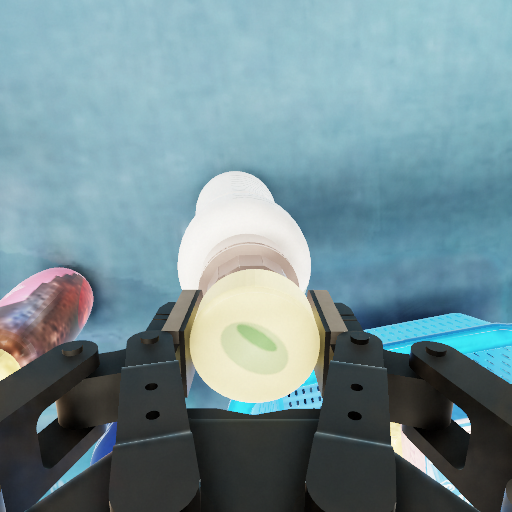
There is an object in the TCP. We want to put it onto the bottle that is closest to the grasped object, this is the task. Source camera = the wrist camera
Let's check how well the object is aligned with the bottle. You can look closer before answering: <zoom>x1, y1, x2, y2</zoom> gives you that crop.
<zoom>180, 250, 350, 420</zoom>
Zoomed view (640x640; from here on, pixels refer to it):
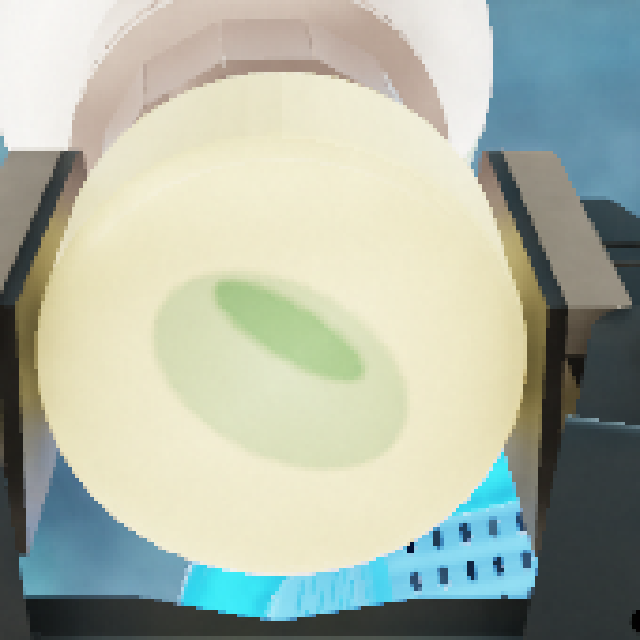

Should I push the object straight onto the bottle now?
No. Swing the object's back end 4° right, pivoting on its leading end. Then slide it straight on.

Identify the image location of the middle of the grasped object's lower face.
x=281, y=273

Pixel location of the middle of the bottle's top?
x=270, y=220

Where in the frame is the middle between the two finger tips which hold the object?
x=281, y=262

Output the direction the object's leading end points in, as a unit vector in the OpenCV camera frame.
[0.00, -0.29, 0.96]

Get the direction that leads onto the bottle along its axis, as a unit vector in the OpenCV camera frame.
[-0.08, -0.28, 0.96]

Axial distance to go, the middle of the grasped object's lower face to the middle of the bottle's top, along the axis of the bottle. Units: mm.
12.6 mm

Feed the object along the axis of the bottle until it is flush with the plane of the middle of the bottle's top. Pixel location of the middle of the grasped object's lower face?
x=272, y=219
